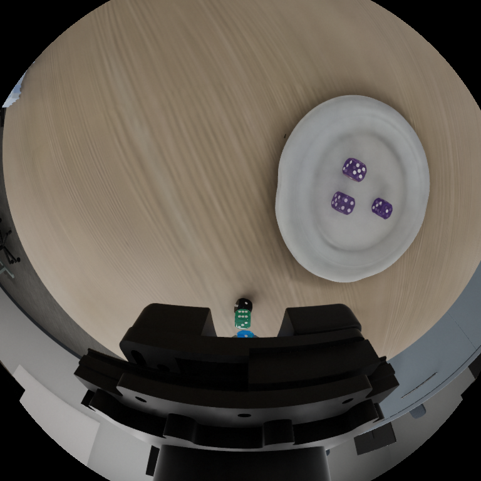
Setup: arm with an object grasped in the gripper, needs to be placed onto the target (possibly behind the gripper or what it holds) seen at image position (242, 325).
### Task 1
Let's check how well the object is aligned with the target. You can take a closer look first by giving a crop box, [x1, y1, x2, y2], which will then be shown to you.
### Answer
[190, 260, 290, 360]
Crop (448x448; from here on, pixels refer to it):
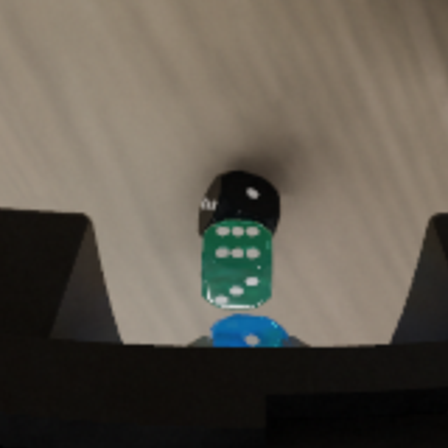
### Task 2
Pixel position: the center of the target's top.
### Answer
(236, 291)
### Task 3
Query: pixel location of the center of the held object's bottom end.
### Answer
(246, 335)
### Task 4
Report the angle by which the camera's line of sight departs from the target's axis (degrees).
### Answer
51°
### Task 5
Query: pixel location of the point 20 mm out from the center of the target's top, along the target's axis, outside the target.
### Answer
(235, 373)
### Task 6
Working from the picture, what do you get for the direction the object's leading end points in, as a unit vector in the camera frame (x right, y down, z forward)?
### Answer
[0.02, -0.37, 0.93]
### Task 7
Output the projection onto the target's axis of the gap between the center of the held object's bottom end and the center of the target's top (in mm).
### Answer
9.1 mm
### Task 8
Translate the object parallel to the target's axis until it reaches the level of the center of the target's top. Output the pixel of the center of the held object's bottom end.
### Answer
(246, 299)
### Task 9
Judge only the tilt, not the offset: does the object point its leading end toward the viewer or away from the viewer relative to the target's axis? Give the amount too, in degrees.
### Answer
away, 4°
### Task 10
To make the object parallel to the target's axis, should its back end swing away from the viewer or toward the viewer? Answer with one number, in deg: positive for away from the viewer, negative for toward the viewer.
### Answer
4
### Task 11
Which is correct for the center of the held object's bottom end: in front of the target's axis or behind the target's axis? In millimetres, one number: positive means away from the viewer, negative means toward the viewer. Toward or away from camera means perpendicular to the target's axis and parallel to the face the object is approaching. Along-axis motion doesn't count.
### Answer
2.6
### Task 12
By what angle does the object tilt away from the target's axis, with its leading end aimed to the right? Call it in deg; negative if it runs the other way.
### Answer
0
